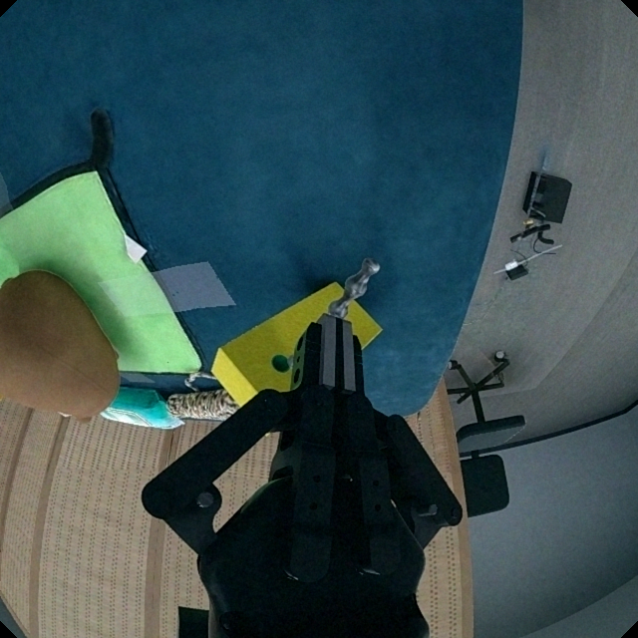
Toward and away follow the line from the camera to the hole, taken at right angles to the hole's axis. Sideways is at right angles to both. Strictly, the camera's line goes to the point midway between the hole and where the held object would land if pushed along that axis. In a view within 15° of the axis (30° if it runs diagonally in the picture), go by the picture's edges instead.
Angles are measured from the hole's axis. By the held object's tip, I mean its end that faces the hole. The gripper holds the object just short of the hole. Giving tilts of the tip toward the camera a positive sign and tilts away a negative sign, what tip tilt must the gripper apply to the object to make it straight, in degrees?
-2°
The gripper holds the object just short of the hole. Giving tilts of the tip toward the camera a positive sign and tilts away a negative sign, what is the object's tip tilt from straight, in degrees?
+2°
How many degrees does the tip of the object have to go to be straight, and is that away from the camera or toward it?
2°, away from the camera
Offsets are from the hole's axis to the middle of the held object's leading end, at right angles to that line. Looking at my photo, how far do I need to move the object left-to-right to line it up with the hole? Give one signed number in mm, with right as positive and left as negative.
-6 mm
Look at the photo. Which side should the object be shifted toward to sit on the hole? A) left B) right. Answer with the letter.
A
